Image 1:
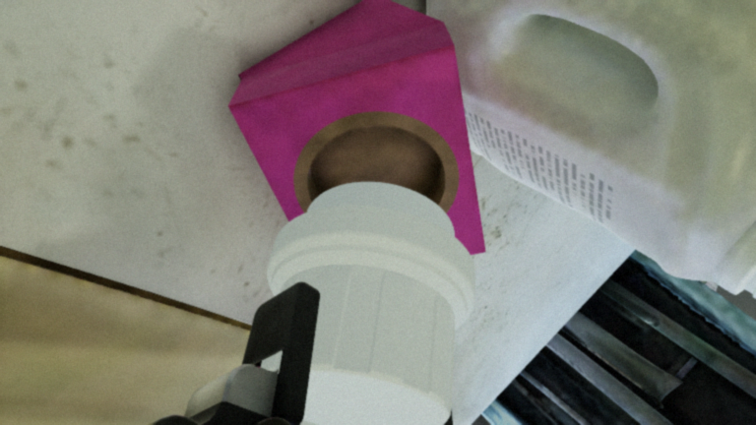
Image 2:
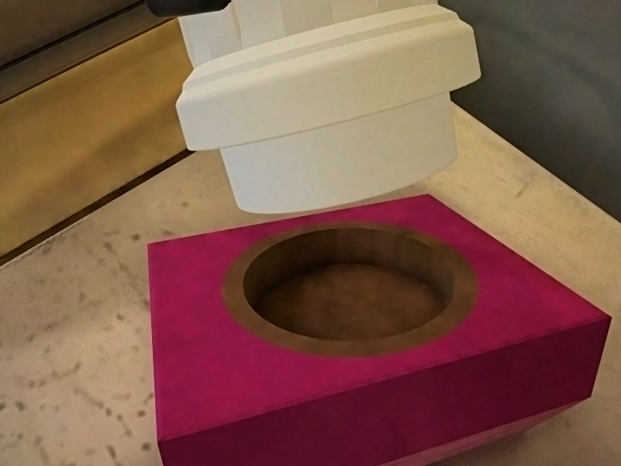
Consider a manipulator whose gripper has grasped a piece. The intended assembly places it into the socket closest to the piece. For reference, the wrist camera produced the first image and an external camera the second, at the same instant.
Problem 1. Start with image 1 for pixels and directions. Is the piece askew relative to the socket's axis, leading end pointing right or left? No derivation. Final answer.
right

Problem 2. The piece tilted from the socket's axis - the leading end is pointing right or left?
right

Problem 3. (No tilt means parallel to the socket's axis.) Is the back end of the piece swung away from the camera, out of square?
Yes

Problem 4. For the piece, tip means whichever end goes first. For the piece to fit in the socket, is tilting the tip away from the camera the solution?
Yes

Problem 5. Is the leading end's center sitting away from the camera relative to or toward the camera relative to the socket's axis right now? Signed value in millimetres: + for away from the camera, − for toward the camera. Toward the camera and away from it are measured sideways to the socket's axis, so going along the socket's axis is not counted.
0

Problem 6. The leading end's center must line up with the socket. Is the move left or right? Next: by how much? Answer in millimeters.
0 mm
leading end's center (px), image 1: (379, 233)
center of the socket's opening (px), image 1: (376, 186)
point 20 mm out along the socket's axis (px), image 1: (377, 216)
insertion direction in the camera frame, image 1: [-0.03, -0.64, 0.77]
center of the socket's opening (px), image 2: (347, 273)
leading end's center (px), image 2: (344, 175)
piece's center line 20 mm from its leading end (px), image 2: (326, 98)
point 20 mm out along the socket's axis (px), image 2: (346, 210)
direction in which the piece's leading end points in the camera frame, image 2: [0.24, 0.93, 0.29]
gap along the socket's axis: 30 mm
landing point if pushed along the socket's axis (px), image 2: (346, 274)
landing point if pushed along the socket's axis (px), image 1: (377, 187)
